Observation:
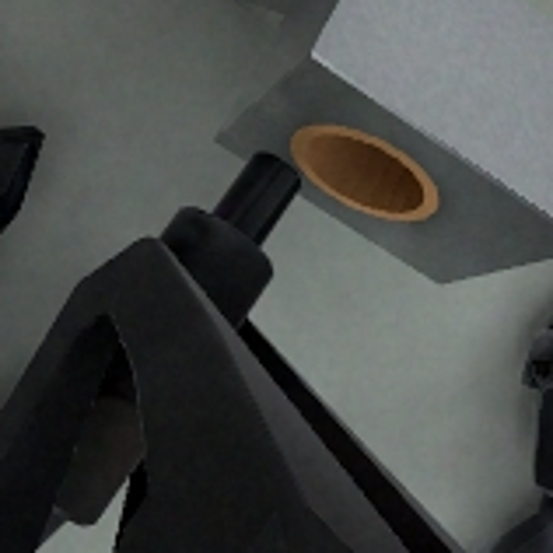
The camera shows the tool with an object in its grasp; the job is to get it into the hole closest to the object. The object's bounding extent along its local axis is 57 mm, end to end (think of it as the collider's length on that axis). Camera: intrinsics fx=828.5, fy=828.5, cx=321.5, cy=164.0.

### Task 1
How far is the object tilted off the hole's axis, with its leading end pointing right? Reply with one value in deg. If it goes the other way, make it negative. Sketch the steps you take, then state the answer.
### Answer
Leading end at (279, 167)
50 mm back along its center line: (79, 452)
If it were straight, that would be at (118, 476)
The difference has a component of 47.6 px left
At about 7.48 px/mm, that's 47.6 / 7.48 = 6.4 mm
Its tail end leans asin(6.4 / 50) = 7° that way, so its leading end points right
Answer: +7
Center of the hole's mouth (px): (363, 175)
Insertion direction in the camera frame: [0.40, -0.81, 0.43]
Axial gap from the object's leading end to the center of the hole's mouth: 5.6 mm
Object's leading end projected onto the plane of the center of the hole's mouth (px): (293, 139)
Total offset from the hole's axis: 12.6 mm
